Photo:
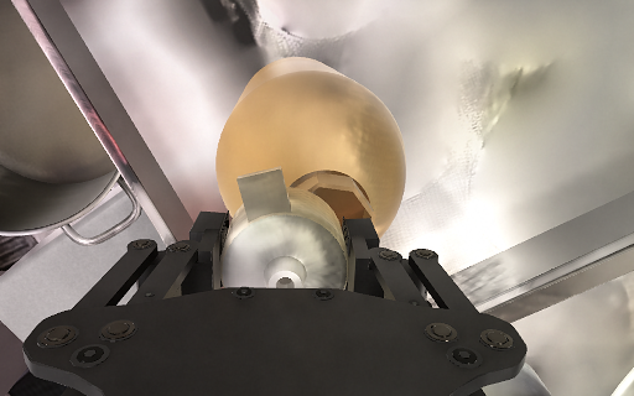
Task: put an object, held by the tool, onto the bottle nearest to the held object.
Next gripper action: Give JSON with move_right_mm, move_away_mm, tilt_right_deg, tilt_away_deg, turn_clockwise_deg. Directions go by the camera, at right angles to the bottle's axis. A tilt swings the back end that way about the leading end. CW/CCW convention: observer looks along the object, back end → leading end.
{"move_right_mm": 14.7, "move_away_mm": -1.1, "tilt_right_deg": 0, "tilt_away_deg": -1, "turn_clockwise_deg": 0}
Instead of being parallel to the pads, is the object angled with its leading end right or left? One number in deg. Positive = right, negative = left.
-1
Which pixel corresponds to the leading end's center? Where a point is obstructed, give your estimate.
(285, 240)
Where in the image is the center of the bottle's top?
(329, 227)
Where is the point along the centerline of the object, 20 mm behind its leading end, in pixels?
(285, 268)
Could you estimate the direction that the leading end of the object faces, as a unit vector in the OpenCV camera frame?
[-0.06, -0.33, 0.94]
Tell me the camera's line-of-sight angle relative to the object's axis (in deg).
24
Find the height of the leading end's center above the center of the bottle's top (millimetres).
4.1
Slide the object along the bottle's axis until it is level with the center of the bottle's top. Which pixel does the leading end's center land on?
(285, 235)
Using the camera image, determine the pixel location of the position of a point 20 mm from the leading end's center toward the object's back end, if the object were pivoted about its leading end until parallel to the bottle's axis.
(285, 267)
